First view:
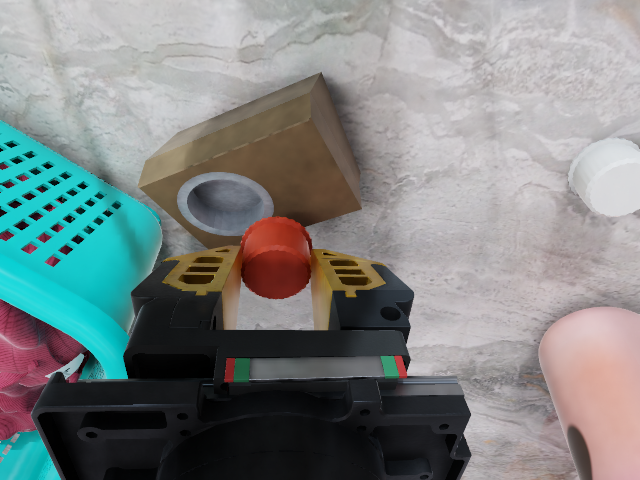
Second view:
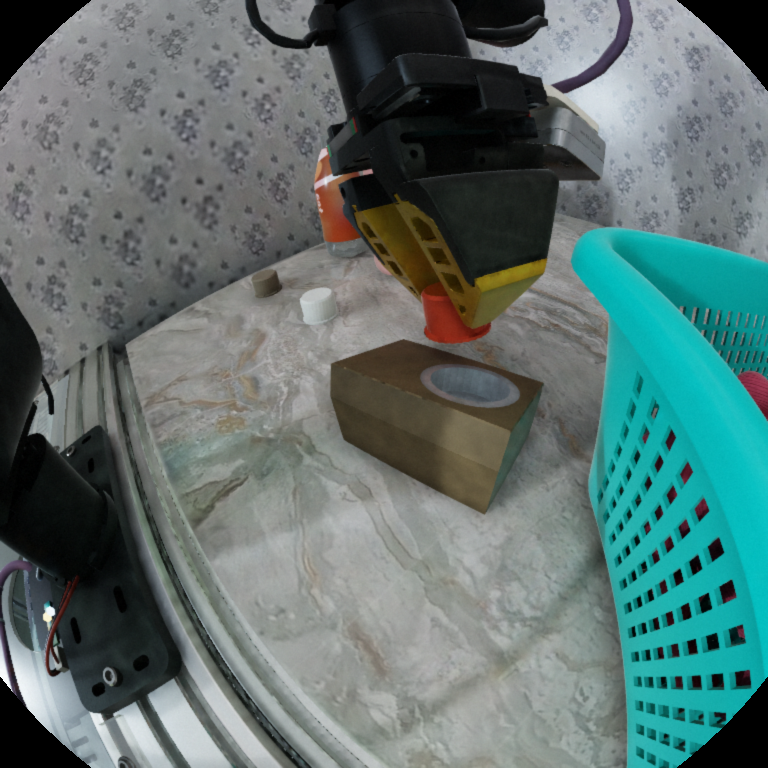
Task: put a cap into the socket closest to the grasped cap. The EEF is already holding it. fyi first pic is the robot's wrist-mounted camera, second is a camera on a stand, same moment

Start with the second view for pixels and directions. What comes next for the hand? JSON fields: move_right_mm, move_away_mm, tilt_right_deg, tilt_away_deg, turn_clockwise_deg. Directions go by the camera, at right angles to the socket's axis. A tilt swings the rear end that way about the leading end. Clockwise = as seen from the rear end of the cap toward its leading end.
{"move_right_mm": 10.0, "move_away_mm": -23.0, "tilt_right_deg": 14, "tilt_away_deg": 11, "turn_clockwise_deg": 0}
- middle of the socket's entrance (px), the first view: (226, 206)
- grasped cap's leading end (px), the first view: (276, 246)
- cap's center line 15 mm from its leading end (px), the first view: (276, 266)
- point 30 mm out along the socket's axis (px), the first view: (219, 259)
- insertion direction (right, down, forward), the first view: [-0.03, -0.79, 0.61]
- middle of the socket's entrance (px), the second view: (470, 383)
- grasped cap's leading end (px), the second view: (457, 328)
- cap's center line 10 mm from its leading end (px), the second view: (455, 309)
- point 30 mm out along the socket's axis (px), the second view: (482, 315)
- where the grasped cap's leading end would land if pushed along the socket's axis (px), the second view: (452, 361)
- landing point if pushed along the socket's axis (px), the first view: (277, 218)
